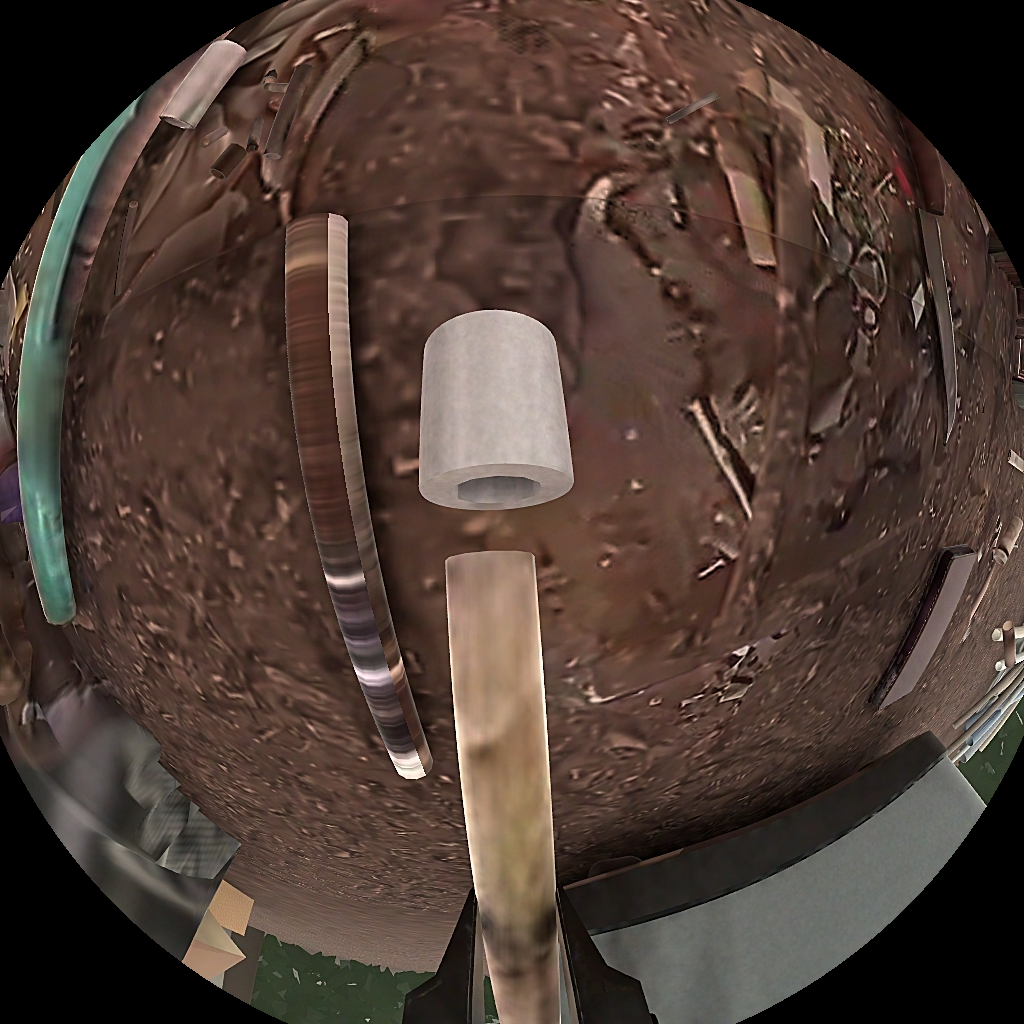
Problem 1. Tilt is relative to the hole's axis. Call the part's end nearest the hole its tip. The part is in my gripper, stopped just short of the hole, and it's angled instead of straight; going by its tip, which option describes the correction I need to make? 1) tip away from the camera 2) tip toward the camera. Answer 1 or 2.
2
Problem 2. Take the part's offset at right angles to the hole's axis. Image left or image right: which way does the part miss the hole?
Image left
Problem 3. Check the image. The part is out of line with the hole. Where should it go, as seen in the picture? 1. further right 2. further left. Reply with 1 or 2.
1
